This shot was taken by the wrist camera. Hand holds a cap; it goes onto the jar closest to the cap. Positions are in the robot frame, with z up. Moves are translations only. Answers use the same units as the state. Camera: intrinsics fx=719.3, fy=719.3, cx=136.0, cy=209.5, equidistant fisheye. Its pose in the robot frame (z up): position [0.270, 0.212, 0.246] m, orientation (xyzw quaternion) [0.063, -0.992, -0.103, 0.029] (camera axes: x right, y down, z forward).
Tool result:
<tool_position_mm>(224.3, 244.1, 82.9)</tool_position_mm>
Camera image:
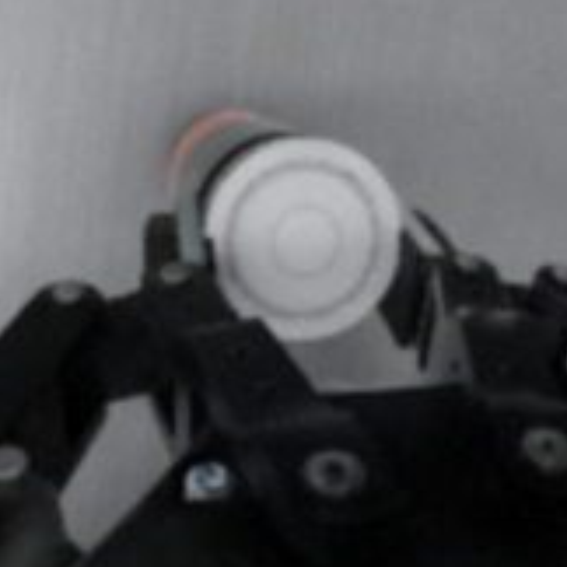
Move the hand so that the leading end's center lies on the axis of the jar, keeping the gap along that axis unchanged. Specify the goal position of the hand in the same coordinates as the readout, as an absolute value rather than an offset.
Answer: (224.4, 244.3, 82.9)

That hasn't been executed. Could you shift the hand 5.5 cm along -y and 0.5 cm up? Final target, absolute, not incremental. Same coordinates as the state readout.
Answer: (224.3, 189.1, 87.9)
